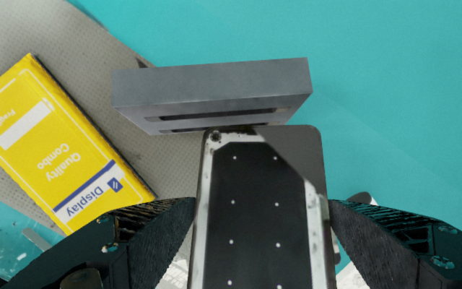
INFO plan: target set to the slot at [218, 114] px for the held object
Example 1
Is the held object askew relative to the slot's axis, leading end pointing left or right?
right
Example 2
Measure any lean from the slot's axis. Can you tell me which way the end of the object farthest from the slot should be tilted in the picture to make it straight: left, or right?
Right
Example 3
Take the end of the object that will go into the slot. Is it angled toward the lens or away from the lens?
Away from the lens
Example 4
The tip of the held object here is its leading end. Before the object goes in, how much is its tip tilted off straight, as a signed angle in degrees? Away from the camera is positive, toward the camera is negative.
+10°
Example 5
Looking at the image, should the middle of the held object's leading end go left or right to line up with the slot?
left
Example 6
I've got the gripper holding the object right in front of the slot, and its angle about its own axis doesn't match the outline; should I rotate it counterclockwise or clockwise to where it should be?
Rotate it 9° clockwise.
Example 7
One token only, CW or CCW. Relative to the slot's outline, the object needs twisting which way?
CW
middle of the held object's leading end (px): (259, 126)
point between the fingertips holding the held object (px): (258, 199)
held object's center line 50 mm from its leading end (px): (259, 202)
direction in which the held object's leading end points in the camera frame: [0.05, -0.93, 0.36]
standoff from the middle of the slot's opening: 12 mm
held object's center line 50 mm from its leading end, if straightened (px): (268, 202)
